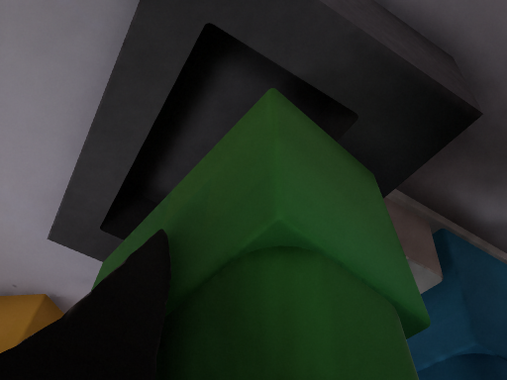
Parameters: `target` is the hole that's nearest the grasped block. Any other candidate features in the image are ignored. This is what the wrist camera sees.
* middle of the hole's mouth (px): (208, 181)
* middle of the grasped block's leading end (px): (227, 223)
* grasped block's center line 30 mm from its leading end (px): (215, 337)
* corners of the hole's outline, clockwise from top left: (207, 20), (360, 116), (209, 277), (98, 229)
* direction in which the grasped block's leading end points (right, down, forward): [0.01, -0.58, 0.81]
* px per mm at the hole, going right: 4.4
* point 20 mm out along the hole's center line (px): (189, 249)
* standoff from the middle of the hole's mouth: 6.3 mm
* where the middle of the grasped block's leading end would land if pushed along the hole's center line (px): (231, 204)
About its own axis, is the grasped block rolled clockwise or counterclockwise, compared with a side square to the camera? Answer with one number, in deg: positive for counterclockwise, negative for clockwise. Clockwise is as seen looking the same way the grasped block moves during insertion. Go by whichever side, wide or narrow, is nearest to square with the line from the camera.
-35
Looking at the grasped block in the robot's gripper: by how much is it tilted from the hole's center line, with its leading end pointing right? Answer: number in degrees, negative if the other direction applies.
-4
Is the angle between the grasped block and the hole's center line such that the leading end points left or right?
left
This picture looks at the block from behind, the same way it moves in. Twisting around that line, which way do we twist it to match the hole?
Counterclockwise.
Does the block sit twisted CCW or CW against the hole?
It sits twisted 11° CW.
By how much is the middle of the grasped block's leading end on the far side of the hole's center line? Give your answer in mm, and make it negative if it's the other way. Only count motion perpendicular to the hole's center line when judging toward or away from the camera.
5.2
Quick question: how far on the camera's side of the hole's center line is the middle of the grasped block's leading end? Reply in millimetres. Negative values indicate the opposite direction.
-5.2
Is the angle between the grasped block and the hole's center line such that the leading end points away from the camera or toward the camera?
away
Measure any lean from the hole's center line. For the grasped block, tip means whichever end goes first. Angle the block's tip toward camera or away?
toward
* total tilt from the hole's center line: 9 degrees
